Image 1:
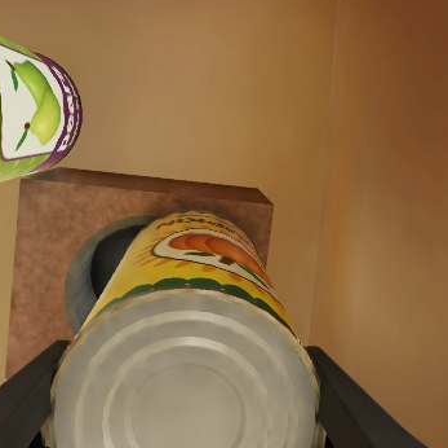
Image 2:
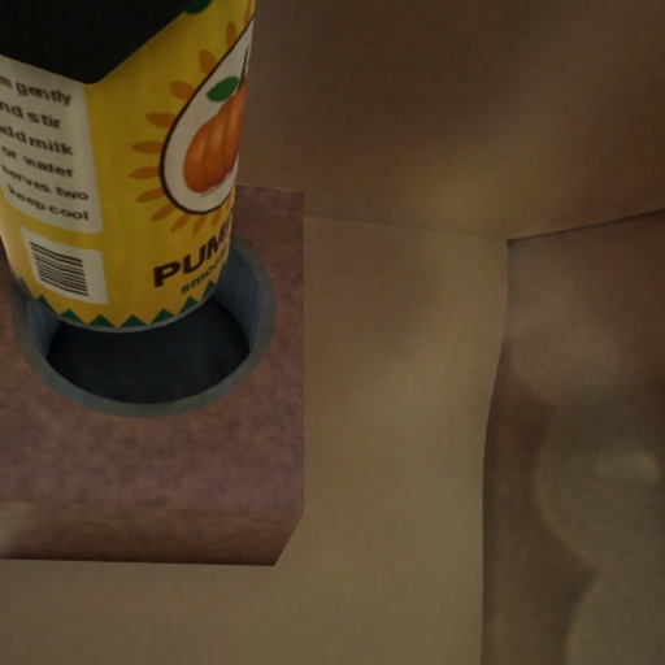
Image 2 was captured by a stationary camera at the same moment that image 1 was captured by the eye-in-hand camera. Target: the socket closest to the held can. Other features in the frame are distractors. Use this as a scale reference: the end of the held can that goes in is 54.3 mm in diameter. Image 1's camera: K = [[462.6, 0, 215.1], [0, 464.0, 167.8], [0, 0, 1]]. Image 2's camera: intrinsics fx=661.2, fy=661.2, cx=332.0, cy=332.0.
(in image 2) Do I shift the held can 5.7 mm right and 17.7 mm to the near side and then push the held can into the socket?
Yes. It's already straight, so go ahead.
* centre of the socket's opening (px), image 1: (146, 296)
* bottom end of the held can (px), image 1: (192, 279)
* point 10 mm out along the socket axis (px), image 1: (143, 306)
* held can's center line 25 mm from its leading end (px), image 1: (190, 303)
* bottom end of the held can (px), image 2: (123, 243)
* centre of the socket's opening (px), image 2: (150, 301)
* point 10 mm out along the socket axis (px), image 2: (149, 277)
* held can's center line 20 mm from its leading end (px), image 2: (117, 189)
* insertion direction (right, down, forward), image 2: [-0.21, 0.53, 0.82]
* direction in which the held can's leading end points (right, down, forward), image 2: [-0.20, 0.52, 0.83]
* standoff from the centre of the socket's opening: 0.9 mm
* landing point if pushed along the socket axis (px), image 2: (123, 246)
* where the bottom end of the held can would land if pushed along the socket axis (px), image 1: (192, 278)
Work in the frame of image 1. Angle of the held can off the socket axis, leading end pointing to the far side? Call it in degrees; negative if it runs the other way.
0
